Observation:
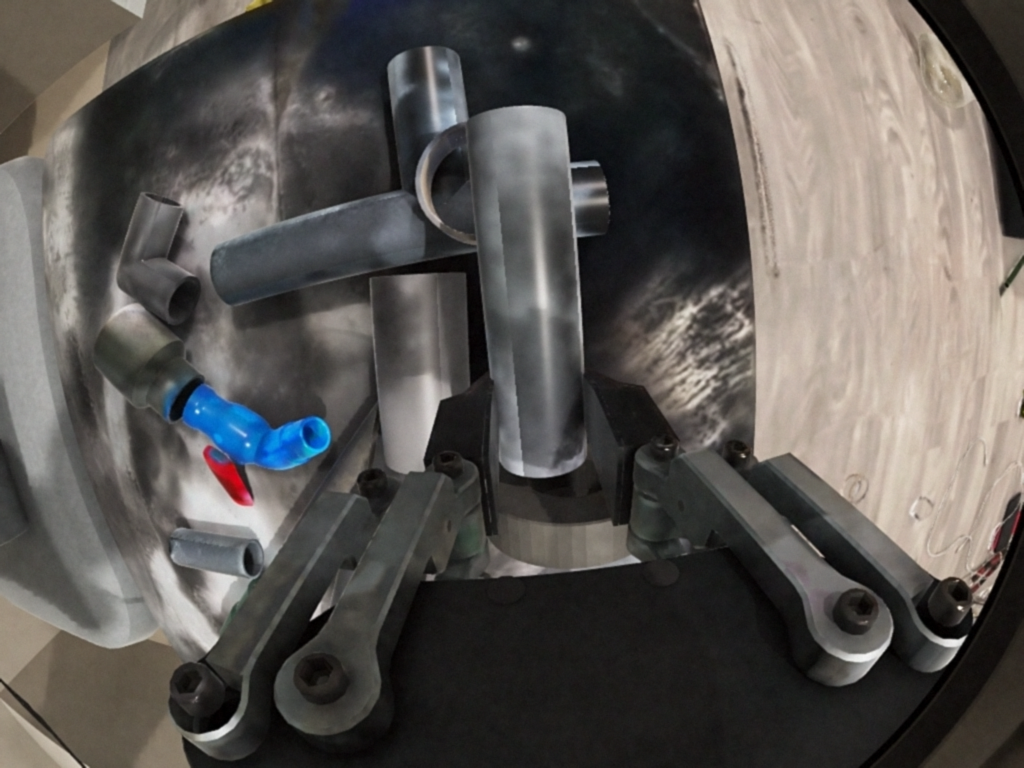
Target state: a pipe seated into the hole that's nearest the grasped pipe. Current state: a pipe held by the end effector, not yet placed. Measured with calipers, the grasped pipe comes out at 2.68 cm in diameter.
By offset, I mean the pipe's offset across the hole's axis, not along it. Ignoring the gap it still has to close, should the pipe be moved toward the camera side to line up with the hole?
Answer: No
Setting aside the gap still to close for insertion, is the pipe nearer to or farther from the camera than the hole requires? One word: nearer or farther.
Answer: nearer
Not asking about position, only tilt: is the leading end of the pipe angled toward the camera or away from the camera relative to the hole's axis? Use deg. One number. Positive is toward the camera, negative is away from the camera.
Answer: -5
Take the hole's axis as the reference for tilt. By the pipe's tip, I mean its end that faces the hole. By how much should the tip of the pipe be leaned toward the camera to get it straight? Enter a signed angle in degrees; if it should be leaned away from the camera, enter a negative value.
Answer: 5°
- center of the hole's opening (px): (570, 476)
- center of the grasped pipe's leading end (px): (543, 455)
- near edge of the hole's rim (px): (572, 497)
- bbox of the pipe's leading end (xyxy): [499, 437, 586, 478]
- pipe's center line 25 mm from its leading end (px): (537, 378)
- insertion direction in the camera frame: [0.08, 0.97, 0.23]
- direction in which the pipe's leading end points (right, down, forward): [0.09, 0.94, 0.32]
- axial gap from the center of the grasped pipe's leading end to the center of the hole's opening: 8.9 mm
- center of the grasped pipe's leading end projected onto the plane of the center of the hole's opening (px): (544, 481)
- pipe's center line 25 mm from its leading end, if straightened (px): (537, 376)
